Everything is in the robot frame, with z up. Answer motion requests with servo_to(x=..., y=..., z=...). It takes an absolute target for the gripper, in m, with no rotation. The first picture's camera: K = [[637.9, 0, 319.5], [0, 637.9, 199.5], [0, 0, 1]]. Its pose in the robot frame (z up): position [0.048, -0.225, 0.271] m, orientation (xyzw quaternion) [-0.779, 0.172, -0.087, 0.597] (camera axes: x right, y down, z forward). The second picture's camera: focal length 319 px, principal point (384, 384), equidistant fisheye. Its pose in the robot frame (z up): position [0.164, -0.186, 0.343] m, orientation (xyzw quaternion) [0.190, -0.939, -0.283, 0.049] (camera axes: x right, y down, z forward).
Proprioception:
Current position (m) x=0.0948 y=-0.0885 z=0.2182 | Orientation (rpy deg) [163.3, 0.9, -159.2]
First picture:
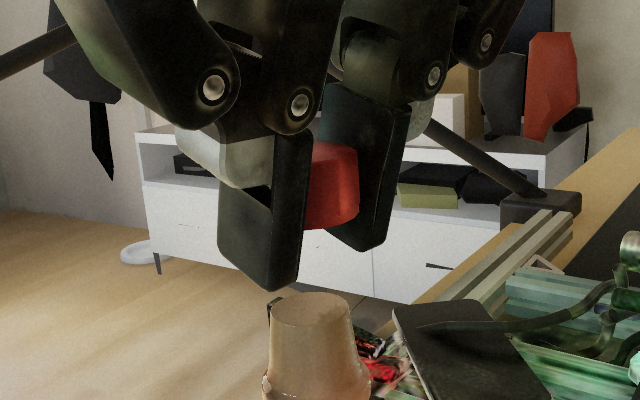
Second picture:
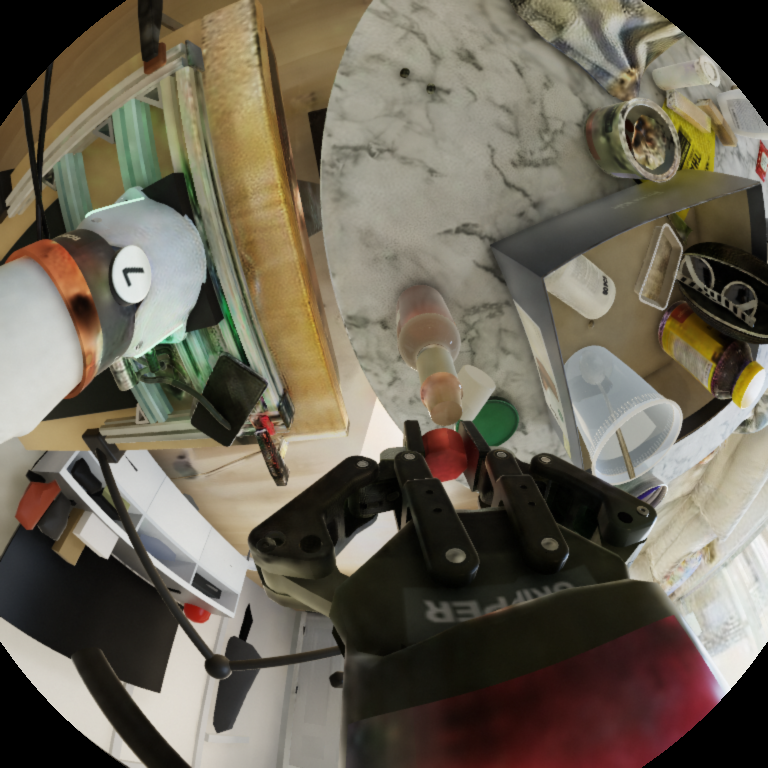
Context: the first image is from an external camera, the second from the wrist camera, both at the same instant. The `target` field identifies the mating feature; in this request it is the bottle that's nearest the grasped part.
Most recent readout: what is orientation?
[163.3, 0.9, -159.2]
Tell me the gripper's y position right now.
-0.0885
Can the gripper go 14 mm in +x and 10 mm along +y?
servo_to(x=0.1088, y=-0.0785, z=0.2182)
